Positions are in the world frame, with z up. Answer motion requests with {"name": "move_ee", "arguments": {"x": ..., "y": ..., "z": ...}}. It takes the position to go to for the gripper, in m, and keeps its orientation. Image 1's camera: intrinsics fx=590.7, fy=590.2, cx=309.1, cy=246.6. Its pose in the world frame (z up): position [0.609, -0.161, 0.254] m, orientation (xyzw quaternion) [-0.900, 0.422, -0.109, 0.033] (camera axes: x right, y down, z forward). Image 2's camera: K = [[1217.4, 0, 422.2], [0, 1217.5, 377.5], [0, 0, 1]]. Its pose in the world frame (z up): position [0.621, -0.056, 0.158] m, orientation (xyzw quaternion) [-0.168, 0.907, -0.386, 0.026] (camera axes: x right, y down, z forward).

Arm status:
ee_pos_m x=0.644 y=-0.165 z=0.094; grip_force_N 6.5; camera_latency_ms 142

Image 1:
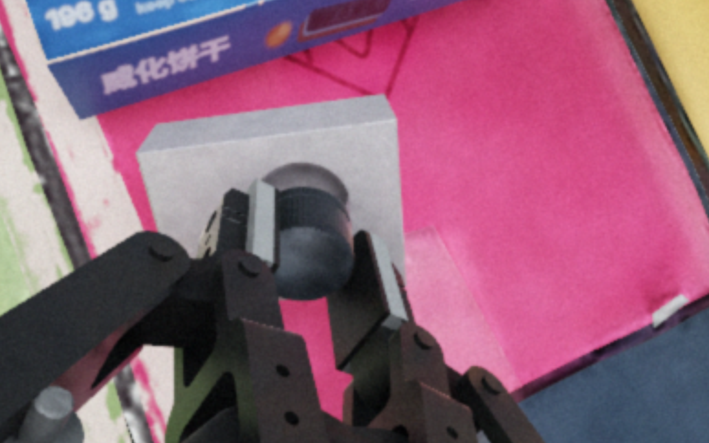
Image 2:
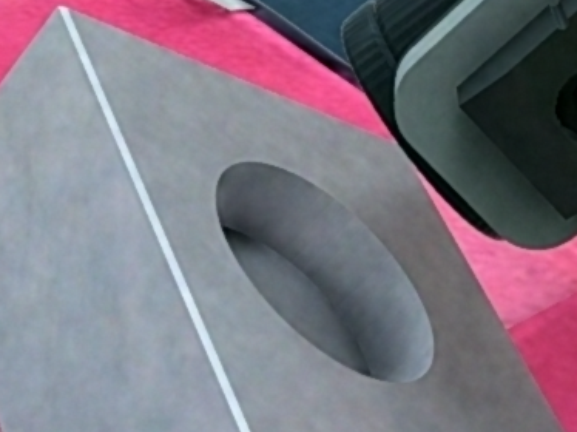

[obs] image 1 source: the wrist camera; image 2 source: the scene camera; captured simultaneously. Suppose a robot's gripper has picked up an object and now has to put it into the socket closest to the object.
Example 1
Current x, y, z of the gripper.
x=0.644 y=-0.165 z=0.094

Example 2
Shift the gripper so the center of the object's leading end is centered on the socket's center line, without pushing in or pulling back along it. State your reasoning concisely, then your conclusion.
Now at x=0.644 y=-0.165 z=0.094
Move by x=-0.003 y=-0.002 z=-0.002
x: 0.644 - 0.003 = 0.641
y: -0.165 - 0.002 = -0.167
z: 0.094 - 0.002 = 0.092
=> {"name": "move_ee", "arguments": {"x": 0.641, "y": -0.167, "z": 0.092}}
